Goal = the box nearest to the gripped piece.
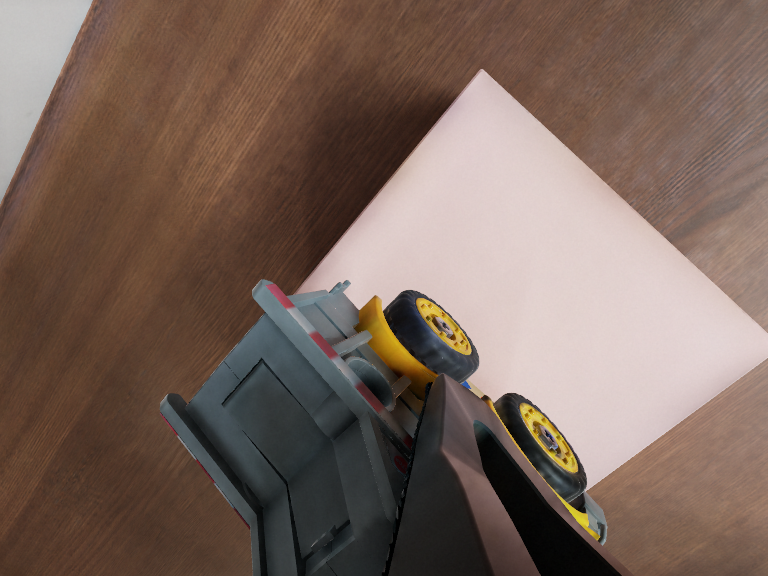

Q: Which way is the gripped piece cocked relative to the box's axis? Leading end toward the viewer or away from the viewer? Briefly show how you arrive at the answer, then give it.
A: Leading end at (434, 422)
50 mm back along its center line: (383, 501)
If it were straight, that would be at (420, 536)
The difference has a component of 27.9 px toward the viewer
At about 3.54 px/mm, that's 27.9 / 3.54 = 7.9 mm
Its rear end leans asin(7.9 / 50) = 9° that way, so its leading end points away from the viewer
Answer: Away
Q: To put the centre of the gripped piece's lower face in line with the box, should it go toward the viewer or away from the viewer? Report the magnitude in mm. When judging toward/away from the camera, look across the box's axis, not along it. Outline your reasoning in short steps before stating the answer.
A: Leading end at (434, 422), box at (486, 350)
Gap along the axis ≈ 76.0 mm
Pushed straight on, it lands at (444, 340)
Its miss has a component of 9.1 px toward the viewer
Scale that way ≈ 1.89 px/mm
Offset = 9.1 / 1.89 = 4.8 mm
Answer: Away, 4.8 mm
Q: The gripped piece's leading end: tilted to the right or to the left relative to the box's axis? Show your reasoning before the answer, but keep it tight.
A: Leading end at (434, 422)
50 mm back along its center line: (383, 501)
If it were straight, that would be at (420, 536)
The difference has a component of 37.3 px to the left
At about 4.2 px/mm, that's 37.3 / 4.2 = 8.9 mm
Its rear end leans asin(8.9 / 50) = 10° that way, so its leading end points to the right
Answer: Right
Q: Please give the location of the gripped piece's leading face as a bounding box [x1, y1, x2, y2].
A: [326, 302, 565, 535]
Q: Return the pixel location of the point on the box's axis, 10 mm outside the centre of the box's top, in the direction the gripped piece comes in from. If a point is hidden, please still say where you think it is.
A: (487, 358)
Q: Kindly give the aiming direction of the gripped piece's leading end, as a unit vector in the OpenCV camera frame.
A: [0.35, -0.10, 0.93]
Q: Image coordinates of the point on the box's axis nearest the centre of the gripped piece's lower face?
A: (495, 438)
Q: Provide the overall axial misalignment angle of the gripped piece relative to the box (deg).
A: 14°
